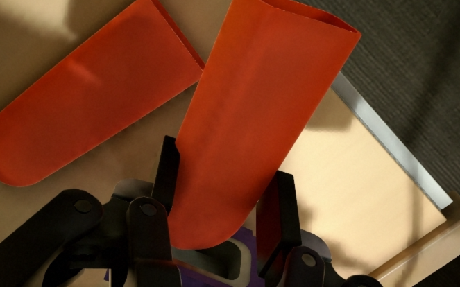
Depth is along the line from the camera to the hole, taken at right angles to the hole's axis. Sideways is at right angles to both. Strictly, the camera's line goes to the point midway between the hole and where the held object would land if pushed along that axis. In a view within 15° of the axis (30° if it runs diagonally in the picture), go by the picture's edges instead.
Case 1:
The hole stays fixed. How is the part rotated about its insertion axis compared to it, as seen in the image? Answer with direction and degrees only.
counterclockwise 30 degrees
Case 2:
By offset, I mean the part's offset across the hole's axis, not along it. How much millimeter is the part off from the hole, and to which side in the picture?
6.4 mm to the left
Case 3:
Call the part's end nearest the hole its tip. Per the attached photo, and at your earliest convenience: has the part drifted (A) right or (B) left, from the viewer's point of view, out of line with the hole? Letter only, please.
B
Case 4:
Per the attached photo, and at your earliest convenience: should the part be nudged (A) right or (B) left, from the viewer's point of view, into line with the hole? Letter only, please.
A
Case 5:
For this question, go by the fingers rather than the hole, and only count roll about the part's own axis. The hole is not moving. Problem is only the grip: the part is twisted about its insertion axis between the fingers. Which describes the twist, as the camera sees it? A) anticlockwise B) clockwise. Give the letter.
A
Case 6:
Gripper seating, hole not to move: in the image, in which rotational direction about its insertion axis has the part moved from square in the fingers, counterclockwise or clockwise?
Counterclockwise
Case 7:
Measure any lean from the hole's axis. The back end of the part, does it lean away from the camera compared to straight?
Yes
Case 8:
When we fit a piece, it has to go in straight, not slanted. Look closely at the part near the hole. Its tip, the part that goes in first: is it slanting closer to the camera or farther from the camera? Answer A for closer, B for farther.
A
